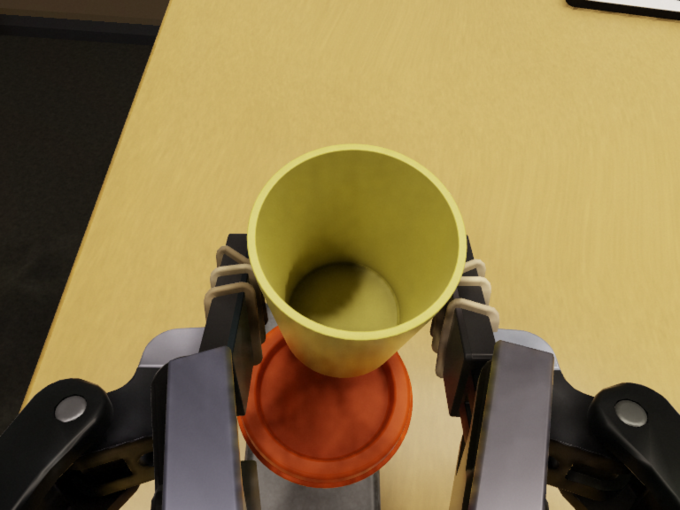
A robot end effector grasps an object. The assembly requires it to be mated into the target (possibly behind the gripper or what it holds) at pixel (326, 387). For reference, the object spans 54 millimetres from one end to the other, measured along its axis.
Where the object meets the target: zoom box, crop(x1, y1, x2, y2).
crop(40, 100, 450, 510)
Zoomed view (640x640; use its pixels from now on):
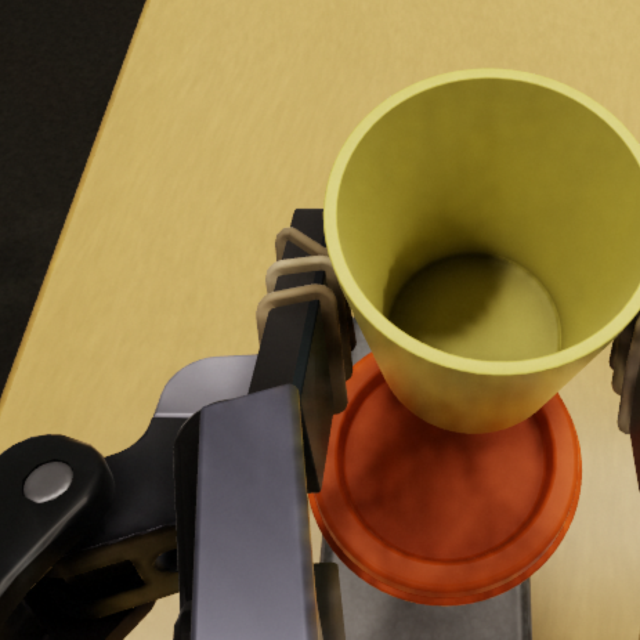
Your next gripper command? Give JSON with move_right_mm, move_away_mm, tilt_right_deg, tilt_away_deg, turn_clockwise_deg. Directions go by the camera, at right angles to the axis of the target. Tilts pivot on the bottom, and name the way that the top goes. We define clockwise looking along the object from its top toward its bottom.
{"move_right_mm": -2.2, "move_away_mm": -19.2, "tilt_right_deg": -1, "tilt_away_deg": 8, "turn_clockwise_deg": 0}
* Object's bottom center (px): [472, 338]
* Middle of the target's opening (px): [446, 449]
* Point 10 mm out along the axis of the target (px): [448, 430]
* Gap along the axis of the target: 7.7 mm
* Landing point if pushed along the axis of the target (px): [470, 356]
